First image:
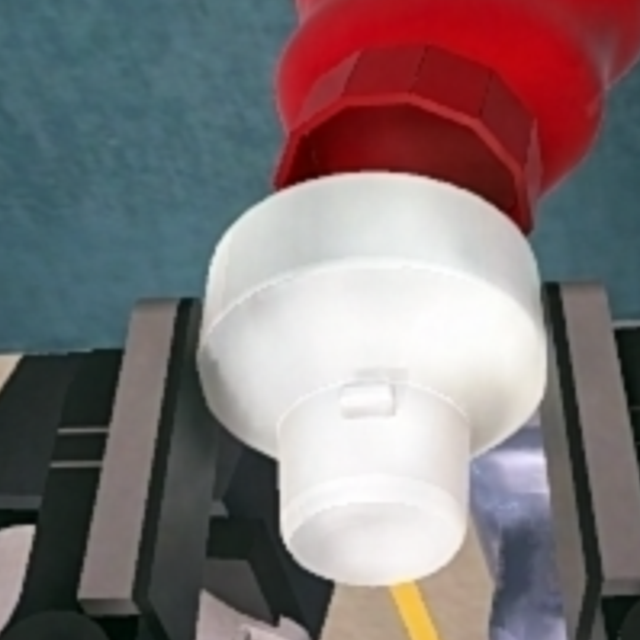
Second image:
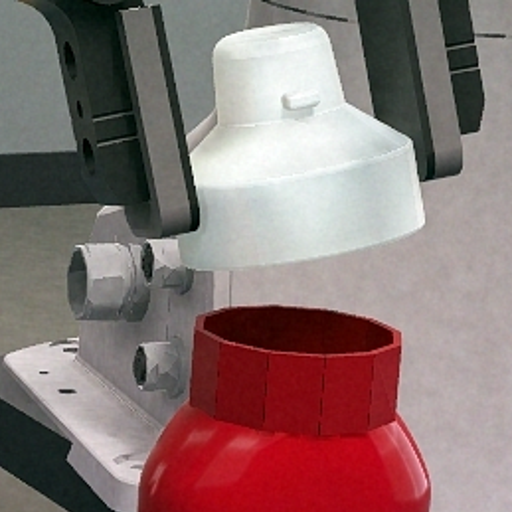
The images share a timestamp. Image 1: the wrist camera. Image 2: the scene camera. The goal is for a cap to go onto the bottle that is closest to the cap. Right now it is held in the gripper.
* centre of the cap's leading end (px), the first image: [374, 288]
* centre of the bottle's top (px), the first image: [401, 205]
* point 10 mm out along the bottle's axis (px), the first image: [386, 251]
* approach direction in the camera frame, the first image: [0.19, -0.59, 0.78]
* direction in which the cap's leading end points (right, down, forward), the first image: [-0.02, -0.70, 0.72]
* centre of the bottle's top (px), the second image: [298, 330]
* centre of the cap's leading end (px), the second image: [303, 244]
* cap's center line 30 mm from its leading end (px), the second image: [274, 67]
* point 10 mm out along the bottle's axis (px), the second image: [302, 272]
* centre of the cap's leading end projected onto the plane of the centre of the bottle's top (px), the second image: [296, 325]
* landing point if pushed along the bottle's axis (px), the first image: [396, 221]
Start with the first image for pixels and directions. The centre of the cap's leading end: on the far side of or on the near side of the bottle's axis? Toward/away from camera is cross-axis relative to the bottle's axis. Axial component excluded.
far side
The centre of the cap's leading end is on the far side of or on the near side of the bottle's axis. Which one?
far side
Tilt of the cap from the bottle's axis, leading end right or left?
left
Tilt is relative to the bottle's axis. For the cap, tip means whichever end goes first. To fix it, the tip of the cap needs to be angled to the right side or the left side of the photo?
It needs to be angled to the right side.
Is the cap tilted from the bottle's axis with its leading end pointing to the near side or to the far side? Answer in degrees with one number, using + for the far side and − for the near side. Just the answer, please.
-4.1
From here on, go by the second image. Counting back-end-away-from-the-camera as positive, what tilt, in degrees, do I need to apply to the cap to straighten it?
-3.0 degrees
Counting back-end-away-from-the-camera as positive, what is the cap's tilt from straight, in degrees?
3.0 degrees
